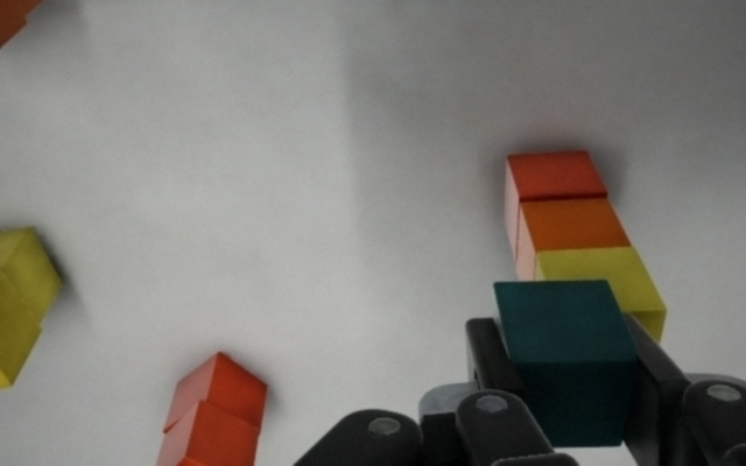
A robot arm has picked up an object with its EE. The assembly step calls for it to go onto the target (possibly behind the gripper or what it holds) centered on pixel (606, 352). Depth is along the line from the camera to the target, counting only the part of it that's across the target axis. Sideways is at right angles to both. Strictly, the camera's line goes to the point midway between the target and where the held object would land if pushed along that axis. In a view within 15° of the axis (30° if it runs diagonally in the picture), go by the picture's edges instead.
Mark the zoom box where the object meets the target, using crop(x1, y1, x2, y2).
crop(286, 6, 746, 466)
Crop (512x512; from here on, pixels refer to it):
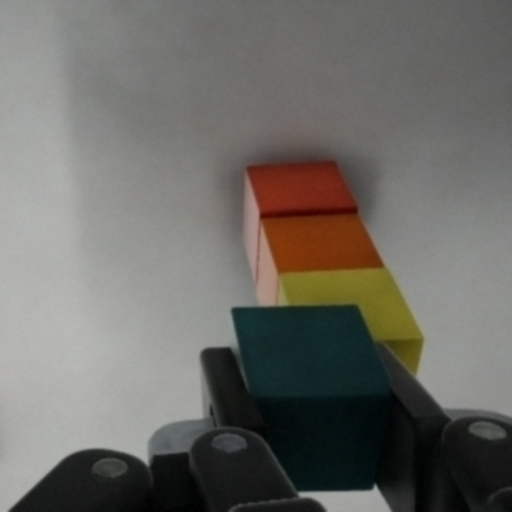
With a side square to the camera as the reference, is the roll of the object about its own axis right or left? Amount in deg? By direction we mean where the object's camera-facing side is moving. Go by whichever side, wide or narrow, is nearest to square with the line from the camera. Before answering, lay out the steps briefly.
Across its leading end, its midline runs from (225, 354) to (349, 351)
Square to the camera, that would run from (227, 369) to (348, 336)
So it's rolled about 18° right
Answer: right, 18 degrees
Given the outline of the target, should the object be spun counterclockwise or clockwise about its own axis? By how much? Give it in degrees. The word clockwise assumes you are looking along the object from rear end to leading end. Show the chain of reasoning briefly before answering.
Across its leading end, its midline runs from (225, 354) to (349, 351)
Matched to the target, that would run from (225, 356) to (349, 350)
So it's rolled about 2° clockwise
Answer: counterclockwise, 2 degrees
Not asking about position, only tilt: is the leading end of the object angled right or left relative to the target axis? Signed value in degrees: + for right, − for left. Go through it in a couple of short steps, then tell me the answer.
Leading end at (287, 353)
20 mm back along its center line: (308, 424)
If it were straight, that would be at (308, 424)
The difference has a component of 0.8 px right
At about 5.47 px/mm, that's 0.8 / 5.47 = 0.1 mm
Its rear end leans asin(0.1 / 20) = 0° that way
Answer: 0
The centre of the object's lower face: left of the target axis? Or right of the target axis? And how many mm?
left, 11.3 mm
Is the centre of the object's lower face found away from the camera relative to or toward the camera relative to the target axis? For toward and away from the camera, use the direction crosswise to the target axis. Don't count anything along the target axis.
toward
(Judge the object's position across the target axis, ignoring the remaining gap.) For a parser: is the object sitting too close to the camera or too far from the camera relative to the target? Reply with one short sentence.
It is too close to the camera.
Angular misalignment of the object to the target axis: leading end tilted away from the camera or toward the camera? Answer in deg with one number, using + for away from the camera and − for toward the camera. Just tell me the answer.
1
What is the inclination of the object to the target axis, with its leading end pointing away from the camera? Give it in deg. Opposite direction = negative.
1
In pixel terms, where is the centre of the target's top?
(356, 385)
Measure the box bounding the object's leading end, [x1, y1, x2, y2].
[222, 302, 358, 399]
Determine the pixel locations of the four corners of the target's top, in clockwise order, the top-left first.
(300, 343), (426, 337), (407, 425), (291, 430)
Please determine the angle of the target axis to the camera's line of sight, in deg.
46 degrees
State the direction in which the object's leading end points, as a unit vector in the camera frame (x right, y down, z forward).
[-0.01, -0.56, 0.83]
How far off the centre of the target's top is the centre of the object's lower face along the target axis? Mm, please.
2.2 mm
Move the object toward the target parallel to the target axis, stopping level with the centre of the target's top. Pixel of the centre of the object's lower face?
(285, 346)
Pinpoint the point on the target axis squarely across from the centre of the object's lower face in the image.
(359, 393)
